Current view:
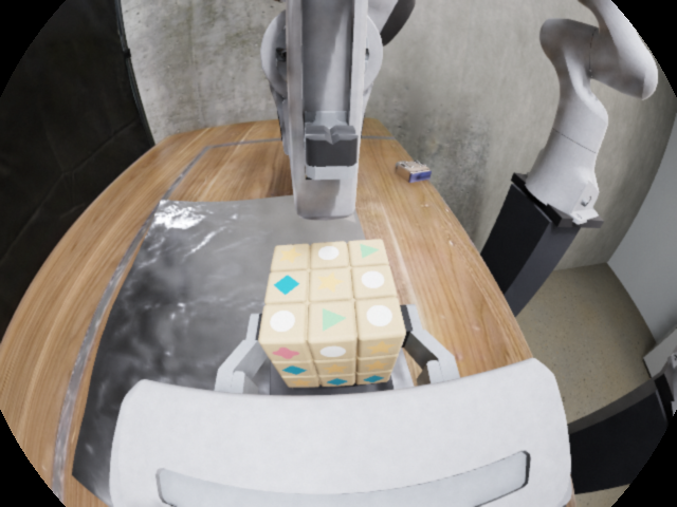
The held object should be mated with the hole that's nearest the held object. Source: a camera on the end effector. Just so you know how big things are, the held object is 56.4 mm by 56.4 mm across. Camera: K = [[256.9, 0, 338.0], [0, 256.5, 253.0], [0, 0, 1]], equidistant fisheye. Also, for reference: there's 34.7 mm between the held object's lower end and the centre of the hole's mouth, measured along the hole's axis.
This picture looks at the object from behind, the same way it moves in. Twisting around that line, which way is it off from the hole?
Clockwise.
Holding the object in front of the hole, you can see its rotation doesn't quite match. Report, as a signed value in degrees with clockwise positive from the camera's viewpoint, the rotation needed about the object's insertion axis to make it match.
-3 degrees
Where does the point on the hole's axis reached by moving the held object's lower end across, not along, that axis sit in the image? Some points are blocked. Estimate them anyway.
[331, 327]
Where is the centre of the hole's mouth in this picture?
[331, 350]
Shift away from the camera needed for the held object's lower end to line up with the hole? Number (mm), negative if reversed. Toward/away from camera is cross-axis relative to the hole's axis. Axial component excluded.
+10.9
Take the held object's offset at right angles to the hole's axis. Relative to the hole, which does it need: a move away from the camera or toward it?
away
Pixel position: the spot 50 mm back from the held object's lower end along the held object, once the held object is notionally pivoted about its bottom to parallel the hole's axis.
[337, 293]
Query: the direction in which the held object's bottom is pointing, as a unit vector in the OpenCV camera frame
[0.04, 0.74, 0.68]
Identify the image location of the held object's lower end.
[335, 343]
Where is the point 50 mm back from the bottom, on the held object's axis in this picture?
[330, 291]
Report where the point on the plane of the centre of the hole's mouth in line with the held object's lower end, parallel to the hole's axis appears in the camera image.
[335, 364]
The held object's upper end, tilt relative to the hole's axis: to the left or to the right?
Left
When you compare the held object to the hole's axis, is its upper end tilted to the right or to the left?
Left
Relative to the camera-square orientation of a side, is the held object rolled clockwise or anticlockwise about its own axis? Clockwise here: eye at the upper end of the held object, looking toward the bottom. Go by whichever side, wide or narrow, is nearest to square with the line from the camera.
Clockwise
